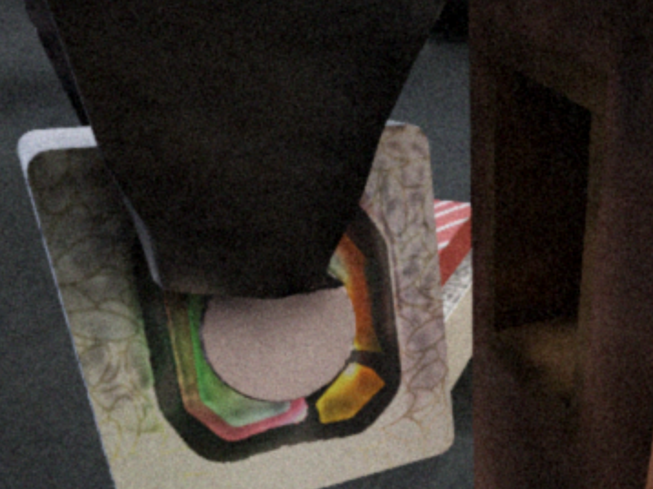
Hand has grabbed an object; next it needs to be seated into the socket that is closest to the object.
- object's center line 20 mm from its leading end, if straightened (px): (241, 311)
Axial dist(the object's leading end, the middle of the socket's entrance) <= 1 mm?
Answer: no
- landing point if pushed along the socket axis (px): (537, 255)
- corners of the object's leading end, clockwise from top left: (356, 111), (427, 124), (456, 448), (390, 393)
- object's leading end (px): (406, 280)
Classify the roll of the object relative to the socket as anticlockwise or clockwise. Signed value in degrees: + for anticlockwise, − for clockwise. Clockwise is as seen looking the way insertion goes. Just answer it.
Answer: 12.0
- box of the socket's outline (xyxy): [493, 59, 593, 411]
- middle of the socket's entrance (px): (534, 241)
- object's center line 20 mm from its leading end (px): (241, 308)
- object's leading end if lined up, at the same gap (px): (402, 265)
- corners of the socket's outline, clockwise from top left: (495, 59), (593, 112), (571, 411), (493, 331)
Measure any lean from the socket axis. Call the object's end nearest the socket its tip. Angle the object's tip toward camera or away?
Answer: toward
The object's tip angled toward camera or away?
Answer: away
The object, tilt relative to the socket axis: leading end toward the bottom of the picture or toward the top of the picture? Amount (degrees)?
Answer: down, 1.1 degrees
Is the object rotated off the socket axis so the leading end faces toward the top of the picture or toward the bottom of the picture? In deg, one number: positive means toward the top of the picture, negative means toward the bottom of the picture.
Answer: -1.1
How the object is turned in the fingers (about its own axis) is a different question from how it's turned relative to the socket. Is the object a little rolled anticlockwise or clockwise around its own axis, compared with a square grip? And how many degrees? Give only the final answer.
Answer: anticlockwise, 5.6 degrees
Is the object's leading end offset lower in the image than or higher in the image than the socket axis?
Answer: lower
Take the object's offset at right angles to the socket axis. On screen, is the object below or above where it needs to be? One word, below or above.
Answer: below
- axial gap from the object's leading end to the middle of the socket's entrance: 19 mm
